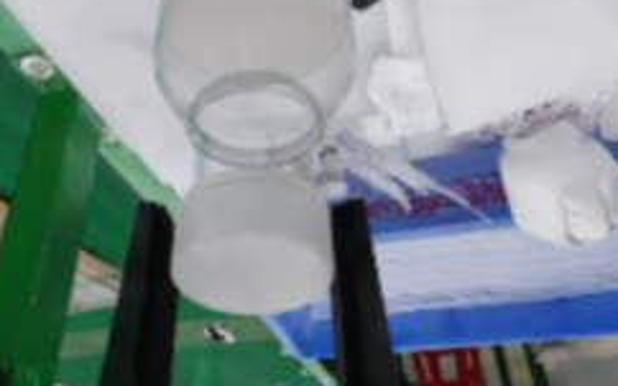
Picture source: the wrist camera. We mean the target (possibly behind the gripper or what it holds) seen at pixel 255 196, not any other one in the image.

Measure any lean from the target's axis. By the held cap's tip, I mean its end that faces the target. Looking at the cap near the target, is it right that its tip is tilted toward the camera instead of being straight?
No
